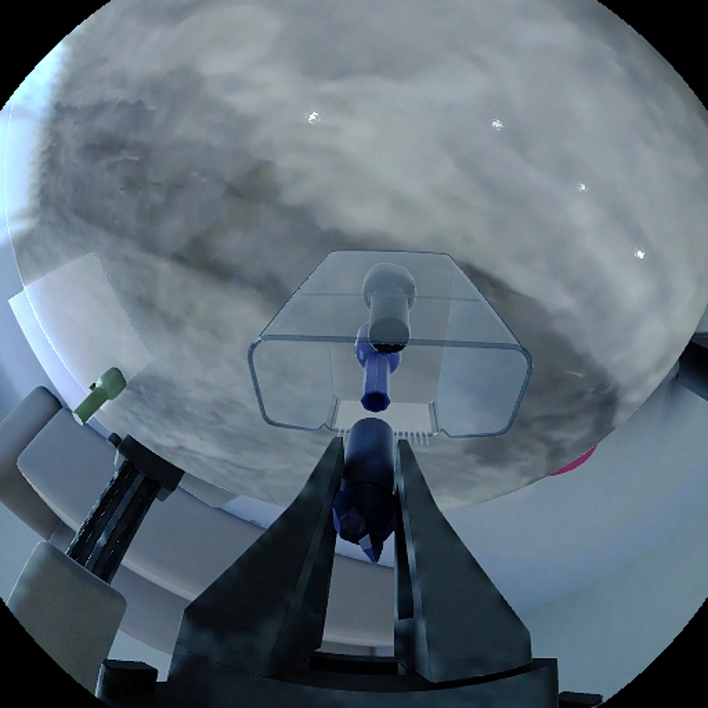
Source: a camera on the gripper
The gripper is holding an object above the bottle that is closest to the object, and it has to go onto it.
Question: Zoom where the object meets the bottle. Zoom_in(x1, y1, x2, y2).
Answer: zoom_in(290, 380, 520, 610)
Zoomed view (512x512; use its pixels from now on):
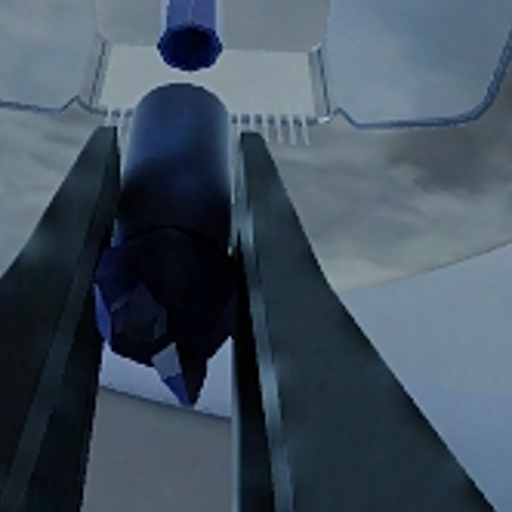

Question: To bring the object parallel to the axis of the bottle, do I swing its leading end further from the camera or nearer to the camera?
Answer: Nearer
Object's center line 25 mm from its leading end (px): (174, 204)
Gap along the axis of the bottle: 28 mm
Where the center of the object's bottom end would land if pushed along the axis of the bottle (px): (188, 38)
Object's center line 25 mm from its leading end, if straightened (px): (172, 226)
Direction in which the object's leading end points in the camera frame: [0.10, -0.30, 0.95]

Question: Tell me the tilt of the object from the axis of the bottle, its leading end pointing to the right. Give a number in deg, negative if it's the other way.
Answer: 0
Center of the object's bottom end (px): (181, 125)
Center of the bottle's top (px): (189, 48)
